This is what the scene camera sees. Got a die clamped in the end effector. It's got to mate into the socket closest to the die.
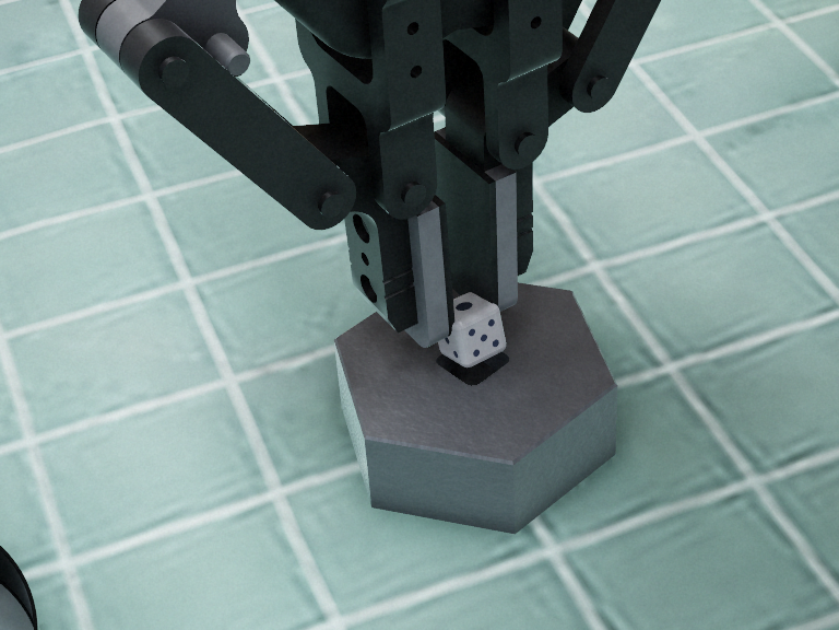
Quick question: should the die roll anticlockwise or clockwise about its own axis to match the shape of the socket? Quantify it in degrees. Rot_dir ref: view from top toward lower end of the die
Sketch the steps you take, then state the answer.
Across its lower end, its midline runs from [452, 363] to [495, 341]
Matched to the socket, that would run from [455, 364] to [492, 340]
So it's rolled about 10° clockwise
Final answer: anticlockwise, 10 degrees
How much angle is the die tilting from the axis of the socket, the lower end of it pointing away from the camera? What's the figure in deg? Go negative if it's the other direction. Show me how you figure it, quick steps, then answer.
If it were straight, the die would be seen about 47° from end-on
It's seen about 61° from end-on
Its top leans 61 - 47 = 14° further from the camera, so its lower end points nearer to the camera
Final answer: -14
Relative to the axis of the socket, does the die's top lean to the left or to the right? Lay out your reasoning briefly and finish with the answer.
Lower end at [474, 352]
10 mm back along its center line: [465, 312]
If it were straight, that would be at [472, 318]
The difference has a component of 7.0 px to the left
At about 4.71 px/mm, that's 7.0 / 4.71 = 1.5 mm
Its top leans asin(1.5 / 10) = 9° that way, so its lower end points to the right
Final answer: left
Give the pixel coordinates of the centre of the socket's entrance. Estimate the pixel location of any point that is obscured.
[472, 360]
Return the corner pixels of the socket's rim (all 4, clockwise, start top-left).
[432, 360], [472, 332], [513, 359], [472, 388]
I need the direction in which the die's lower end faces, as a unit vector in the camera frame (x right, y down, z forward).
[0.20, 0.87, 0.46]
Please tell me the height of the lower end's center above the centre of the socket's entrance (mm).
2.1 mm
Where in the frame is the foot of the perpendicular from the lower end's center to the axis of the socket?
[472, 352]
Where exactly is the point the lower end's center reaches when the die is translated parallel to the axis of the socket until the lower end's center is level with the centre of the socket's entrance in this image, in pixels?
[474, 359]
